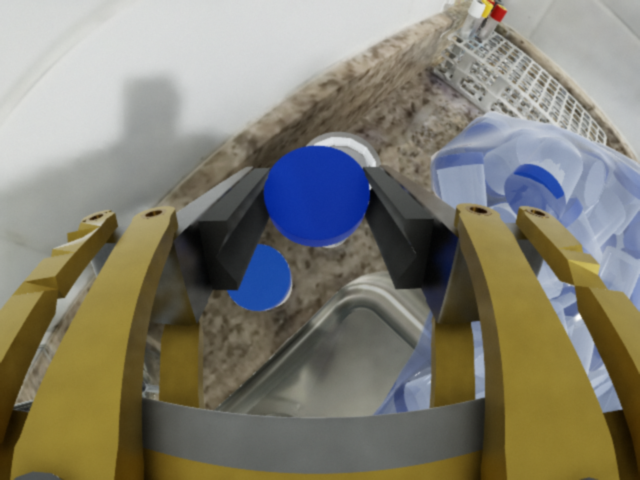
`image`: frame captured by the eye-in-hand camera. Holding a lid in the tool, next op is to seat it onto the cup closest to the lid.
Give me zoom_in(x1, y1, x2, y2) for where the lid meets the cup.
zoom_in(220, 40, 530, 350)
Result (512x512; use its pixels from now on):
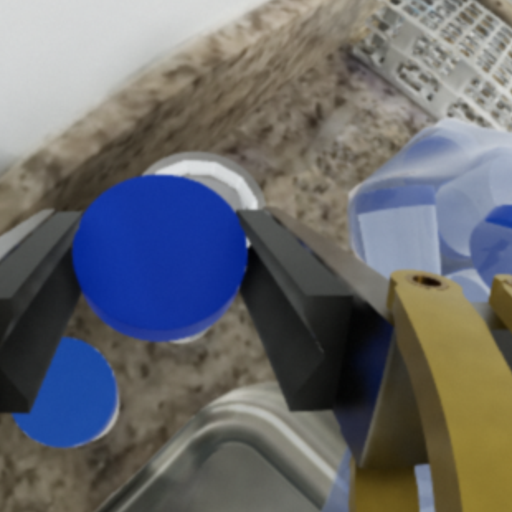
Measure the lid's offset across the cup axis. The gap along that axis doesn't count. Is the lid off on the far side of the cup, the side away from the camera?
No
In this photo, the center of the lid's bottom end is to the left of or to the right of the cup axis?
left
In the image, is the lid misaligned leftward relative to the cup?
Yes
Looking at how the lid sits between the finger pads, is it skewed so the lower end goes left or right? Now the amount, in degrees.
1° left
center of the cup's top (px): [198, 209]
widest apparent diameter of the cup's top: 121 px
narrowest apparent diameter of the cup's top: 104 px
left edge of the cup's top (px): [137, 203]
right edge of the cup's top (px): [259, 216]
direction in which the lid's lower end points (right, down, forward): [-0.01, 0.29, 0.96]
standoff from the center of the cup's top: 12.7 mm
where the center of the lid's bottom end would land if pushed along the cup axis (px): [159, 278]
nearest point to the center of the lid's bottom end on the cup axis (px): [202, 188]
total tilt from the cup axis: 2°
